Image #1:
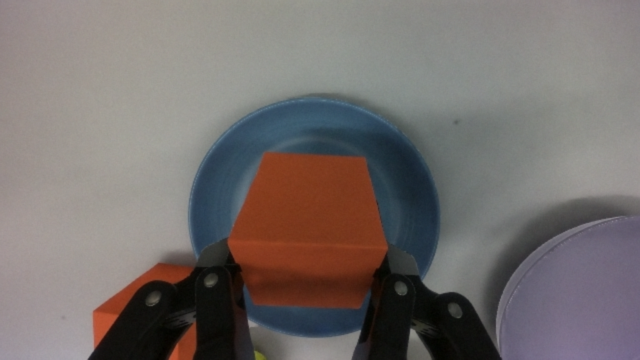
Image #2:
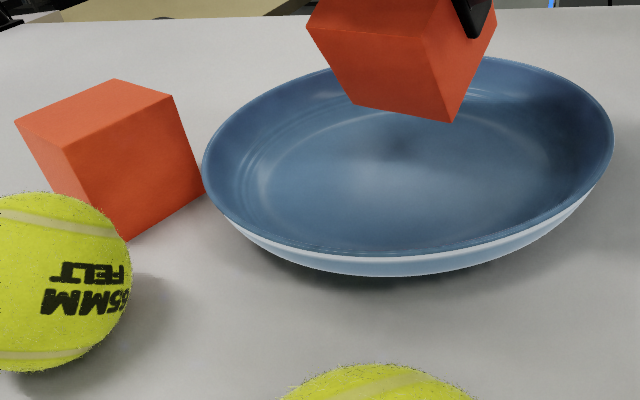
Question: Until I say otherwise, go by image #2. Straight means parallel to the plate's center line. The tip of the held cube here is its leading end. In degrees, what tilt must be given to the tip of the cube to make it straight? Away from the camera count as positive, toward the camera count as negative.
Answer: -27.9°
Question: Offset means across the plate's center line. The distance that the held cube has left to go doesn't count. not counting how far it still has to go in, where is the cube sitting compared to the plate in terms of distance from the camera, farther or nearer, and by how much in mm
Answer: farther, 30 mm
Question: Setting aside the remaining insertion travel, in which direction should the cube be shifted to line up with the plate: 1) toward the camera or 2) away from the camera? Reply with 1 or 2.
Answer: 1
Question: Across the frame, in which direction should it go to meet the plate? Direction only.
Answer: left
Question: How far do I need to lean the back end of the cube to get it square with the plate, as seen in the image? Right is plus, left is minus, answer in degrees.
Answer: 13.9°
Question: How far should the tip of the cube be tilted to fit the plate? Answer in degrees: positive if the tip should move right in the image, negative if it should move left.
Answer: -13.9°
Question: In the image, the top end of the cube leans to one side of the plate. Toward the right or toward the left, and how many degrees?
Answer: Toward the left, 13.9°
